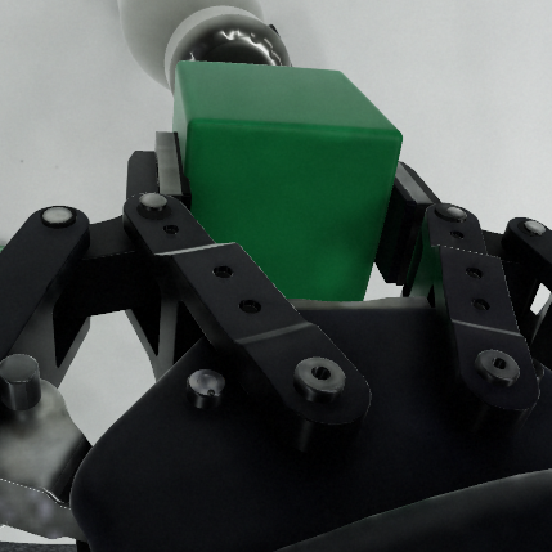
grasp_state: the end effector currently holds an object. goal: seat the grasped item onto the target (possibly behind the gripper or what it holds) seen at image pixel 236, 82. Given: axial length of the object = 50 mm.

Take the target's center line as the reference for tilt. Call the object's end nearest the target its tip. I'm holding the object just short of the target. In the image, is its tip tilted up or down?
Up

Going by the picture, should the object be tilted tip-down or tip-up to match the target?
tip-down

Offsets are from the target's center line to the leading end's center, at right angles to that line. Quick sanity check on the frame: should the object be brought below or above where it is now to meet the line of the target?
Above

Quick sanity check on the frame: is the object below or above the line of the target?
Below

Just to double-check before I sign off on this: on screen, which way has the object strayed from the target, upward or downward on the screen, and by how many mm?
Downward, 11.5 mm

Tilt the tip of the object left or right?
Left
